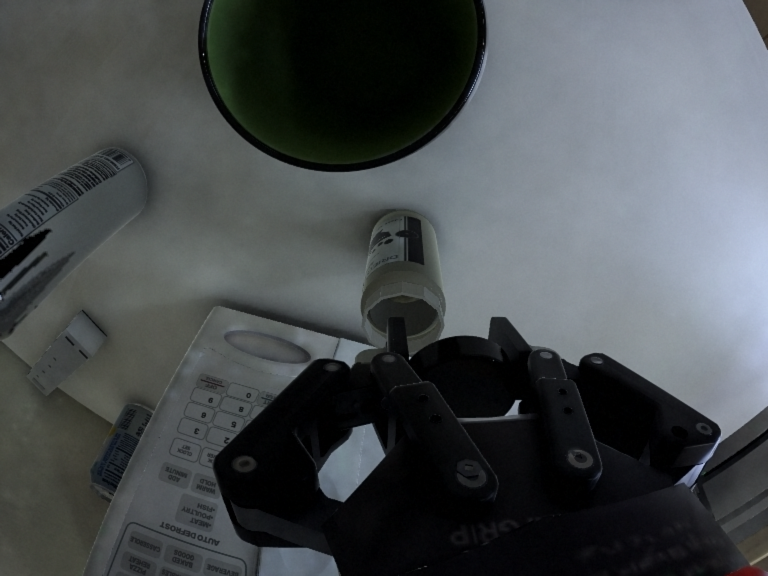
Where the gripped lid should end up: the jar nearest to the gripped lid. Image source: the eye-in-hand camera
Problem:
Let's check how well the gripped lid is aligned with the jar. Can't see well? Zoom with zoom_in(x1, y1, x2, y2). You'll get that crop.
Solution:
zoom_in(300, 170, 590, 460)
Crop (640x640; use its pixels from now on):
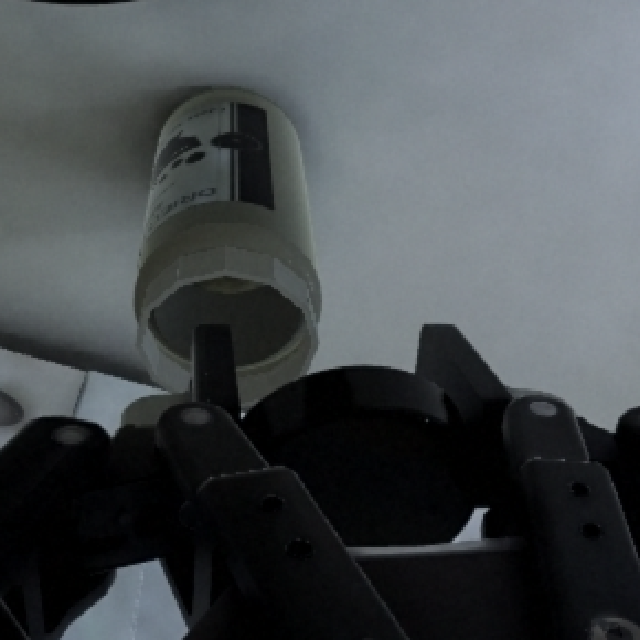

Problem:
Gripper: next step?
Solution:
Tilt the gripped lid's tail end 4° to the left and 4° away from the viewer, pivoting on its leading end. Shift the gripped lid 21.6 mm to the left and 0.6 mm away from the viewer. Then guide it straight on.
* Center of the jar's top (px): (227, 345)
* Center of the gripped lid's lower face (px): (345, 463)
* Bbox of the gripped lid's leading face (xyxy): [221, 364, 465, 544]
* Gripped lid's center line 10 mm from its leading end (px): (354, 503)
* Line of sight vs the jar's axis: 41°
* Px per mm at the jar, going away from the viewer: 3.6
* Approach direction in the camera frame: [0.05, -0.57, 0.82]
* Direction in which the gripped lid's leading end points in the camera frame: [-0.01, -0.50, 0.87]
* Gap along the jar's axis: 35.5 mm
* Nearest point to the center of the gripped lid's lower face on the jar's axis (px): (225, 472)
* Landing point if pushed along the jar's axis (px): (329, 336)
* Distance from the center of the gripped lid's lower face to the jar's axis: 21.6 mm
